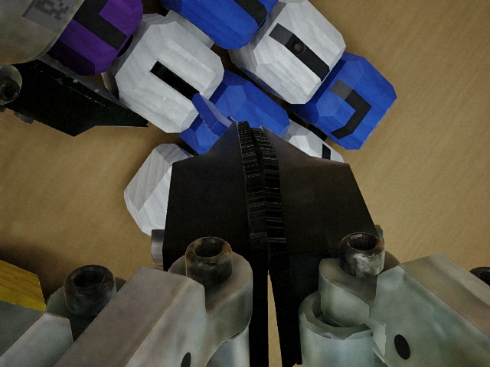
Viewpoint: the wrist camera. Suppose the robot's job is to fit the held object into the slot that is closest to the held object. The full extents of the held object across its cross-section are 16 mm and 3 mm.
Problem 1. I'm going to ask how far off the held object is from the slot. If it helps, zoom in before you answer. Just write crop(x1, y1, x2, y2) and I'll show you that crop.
crop(110, 30, 270, 190)
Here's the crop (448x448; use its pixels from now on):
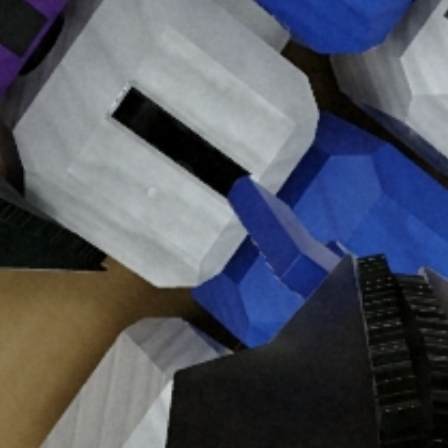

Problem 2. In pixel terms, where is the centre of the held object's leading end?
(293, 224)

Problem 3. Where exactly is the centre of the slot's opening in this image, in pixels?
(184, 146)

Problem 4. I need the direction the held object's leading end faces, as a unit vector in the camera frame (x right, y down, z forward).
[-0.29, -0.45, 0.84]

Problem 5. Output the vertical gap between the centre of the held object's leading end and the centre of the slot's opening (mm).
27.7

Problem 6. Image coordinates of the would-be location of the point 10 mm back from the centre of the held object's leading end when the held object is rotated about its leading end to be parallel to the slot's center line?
(336, 254)

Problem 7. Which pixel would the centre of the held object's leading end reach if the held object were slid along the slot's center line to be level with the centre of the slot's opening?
(193, 156)

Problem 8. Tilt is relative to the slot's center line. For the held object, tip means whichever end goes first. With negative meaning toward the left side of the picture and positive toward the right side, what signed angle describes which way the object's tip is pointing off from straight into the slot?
+8°

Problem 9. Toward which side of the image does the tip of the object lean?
Right

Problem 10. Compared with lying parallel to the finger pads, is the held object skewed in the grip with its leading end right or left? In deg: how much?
15 deg left

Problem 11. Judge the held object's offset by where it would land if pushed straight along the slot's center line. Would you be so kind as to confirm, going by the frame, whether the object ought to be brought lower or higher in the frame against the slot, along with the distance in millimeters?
Higher, 1.2 mm

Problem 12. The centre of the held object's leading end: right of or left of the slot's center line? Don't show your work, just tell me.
Right

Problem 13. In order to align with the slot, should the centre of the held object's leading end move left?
Yes

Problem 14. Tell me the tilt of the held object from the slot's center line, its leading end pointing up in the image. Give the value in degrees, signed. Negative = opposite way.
4

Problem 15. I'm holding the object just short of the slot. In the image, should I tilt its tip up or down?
Down

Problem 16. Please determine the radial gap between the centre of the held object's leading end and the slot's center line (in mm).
1.5
